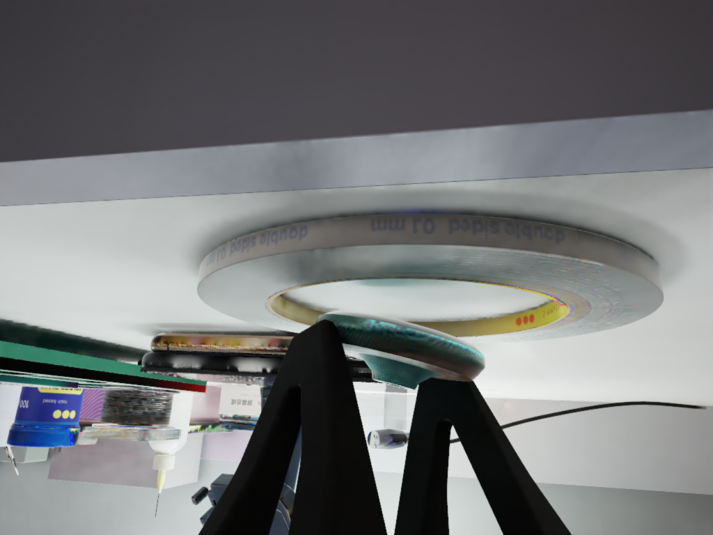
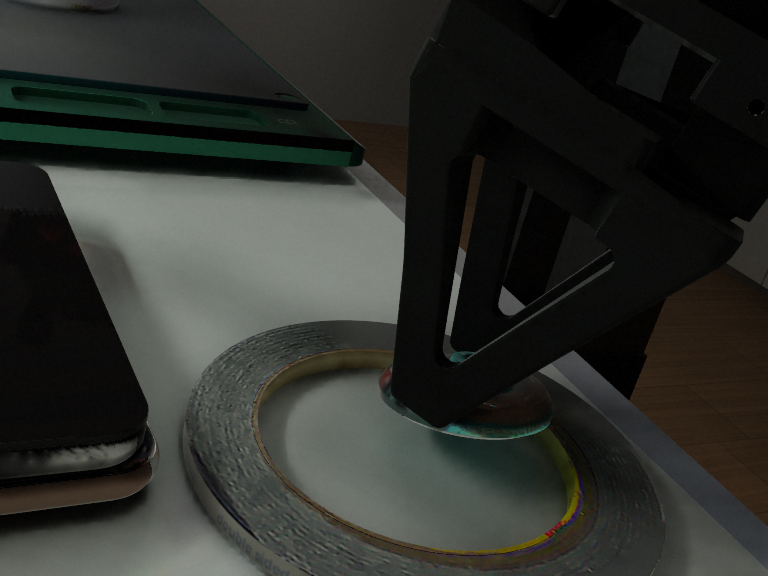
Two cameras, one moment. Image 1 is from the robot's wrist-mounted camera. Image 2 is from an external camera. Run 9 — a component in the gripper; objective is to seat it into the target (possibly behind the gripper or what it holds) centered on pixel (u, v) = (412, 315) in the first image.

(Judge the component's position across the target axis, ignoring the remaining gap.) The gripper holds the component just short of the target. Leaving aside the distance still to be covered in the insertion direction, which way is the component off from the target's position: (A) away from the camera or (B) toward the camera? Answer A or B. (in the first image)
B

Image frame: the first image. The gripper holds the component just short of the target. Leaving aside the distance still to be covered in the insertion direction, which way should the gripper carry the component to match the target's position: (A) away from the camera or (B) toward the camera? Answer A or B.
A

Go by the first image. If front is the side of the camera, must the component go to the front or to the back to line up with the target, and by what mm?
To the back, 12 mm.

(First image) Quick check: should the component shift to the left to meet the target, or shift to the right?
It should shift to the right.

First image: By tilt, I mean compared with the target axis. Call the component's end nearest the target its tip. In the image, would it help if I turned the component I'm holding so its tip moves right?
No

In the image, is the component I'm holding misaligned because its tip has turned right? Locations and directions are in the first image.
Yes

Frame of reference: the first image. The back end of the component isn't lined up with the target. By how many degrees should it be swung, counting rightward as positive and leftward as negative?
+12.0°
